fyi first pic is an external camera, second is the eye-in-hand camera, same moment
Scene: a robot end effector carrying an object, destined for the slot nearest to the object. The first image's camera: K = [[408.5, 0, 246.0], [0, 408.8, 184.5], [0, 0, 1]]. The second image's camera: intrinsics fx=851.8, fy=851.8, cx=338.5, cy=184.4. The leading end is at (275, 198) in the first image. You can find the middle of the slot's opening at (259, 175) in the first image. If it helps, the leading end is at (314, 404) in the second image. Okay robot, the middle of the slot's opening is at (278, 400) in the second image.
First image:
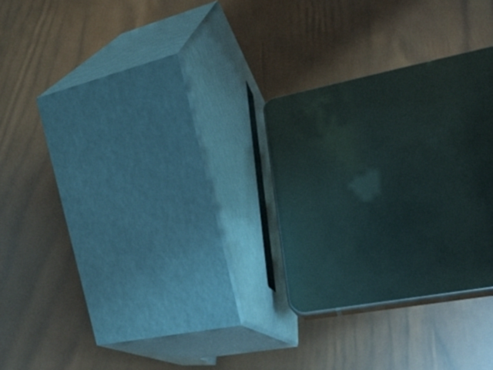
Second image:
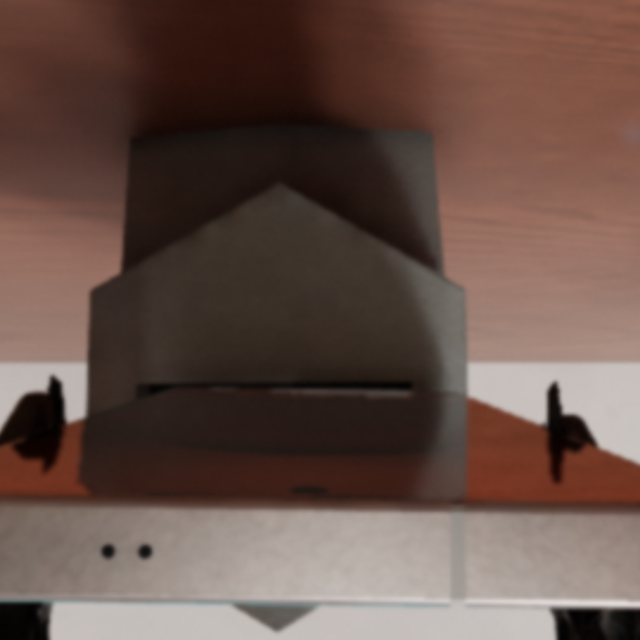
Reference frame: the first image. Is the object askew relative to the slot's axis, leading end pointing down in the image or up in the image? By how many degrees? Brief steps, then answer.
Leading end at (275, 198)
50 mm back along its center line: (434, 168)
If it were straight, that would be at (435, 164)
The difference has a component of 4.0 px down in the image
At about 3.29 px/mm, that's 4.0 / 3.29 = 1.2 mm
Its back end leans asin(1.2 / 50) = 1° that way, so its leading end points up in the image
Final answer: Up, 1°
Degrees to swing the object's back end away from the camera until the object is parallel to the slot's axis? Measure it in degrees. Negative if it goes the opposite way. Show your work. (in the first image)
Leading end at (275, 198)
50 mm back along its center line: (434, 168)
If it were straight, that would be at (435, 164)
The difference has a component of 1.8 px farther from the camera
At about 0.7 px/mm, that's 1.8 / 0.7 = 2.6 mm
Its back end leans asin(2.6 / 50) = 3° that way, so its leading end points closer to the camera
Final answer: -3
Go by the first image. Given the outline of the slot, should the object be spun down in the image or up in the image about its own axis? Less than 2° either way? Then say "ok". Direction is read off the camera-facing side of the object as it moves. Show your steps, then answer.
Across its leading end, its midline runs from (264, 109) to (290, 314)
Matched to the slot, that would run from (263, 108) to (291, 315)
So it's rolled about 1° up in the image
Final answer: ok
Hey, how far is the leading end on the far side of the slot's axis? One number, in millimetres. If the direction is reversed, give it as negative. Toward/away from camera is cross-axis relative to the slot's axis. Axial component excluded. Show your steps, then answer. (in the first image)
Leading end at (275, 198), slot at (259, 175)
Gap along the axis ≈ 4.7 mm
Pushed straight in, it lands at (261, 201)
Its miss has a component of 3.1 px closer to the camera
Scale that way ≈ 0.61 px/mm
Offset = 3.1 / 0.61 = 5.1 mm
Final answer: -5.1
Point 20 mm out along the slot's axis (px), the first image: (316, 162)
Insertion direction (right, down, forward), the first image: [-0.95, 0.21, 0.24]
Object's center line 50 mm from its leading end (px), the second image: (314, 422)
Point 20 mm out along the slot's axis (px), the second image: (275, 411)
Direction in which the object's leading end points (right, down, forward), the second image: [-0.02, 0.18, 0.98]
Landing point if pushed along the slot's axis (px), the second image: (314, 402)
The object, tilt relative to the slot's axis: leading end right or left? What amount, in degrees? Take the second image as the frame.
0°
